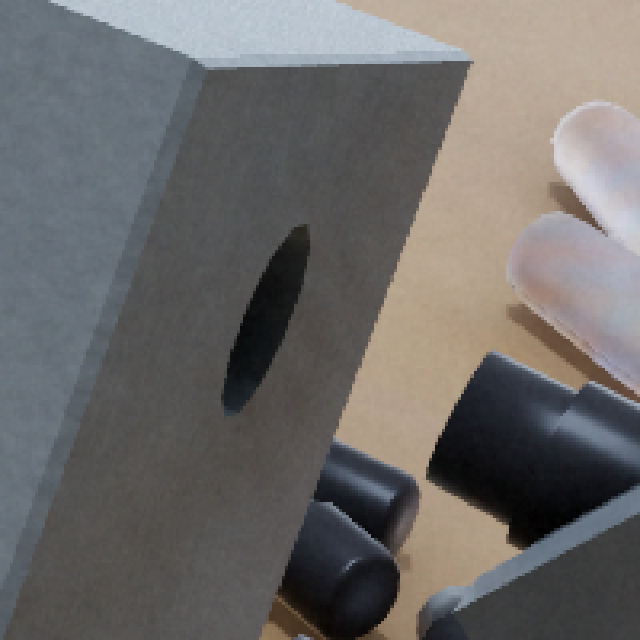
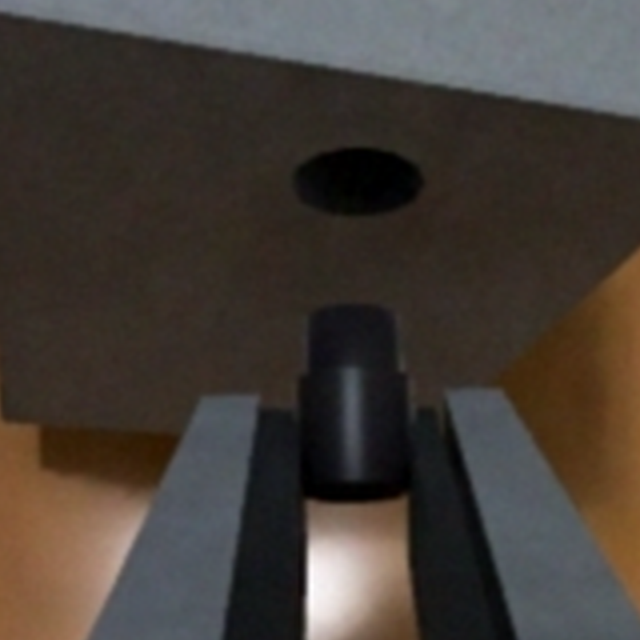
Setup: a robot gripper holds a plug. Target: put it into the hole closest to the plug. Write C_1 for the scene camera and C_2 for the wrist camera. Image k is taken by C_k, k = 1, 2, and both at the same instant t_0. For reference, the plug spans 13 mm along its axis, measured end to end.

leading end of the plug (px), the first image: (459, 414)
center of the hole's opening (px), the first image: (266, 320)
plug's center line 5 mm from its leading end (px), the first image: (558, 466)
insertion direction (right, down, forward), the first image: [-0.91, -0.36, 0.21]
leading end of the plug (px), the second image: (352, 318)
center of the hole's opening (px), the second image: (357, 184)
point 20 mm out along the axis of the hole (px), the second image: (362, 457)
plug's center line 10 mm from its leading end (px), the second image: (355, 461)
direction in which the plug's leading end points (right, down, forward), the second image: [-0.02, -1.00, 0.09]
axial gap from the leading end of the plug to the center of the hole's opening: 9.8 mm
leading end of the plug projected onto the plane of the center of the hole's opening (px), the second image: (350, 187)
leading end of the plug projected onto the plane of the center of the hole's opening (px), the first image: (260, 333)
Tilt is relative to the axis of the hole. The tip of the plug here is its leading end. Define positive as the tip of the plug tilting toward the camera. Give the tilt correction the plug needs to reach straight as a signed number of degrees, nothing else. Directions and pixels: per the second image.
-6
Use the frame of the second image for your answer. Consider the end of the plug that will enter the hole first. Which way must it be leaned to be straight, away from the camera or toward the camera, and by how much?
Away from the camera, 6°
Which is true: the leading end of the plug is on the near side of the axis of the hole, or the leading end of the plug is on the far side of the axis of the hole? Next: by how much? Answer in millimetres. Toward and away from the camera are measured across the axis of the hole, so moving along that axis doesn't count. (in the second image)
0.5 mm to the far side
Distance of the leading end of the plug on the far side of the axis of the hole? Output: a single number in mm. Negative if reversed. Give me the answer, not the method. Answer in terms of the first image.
-0.3
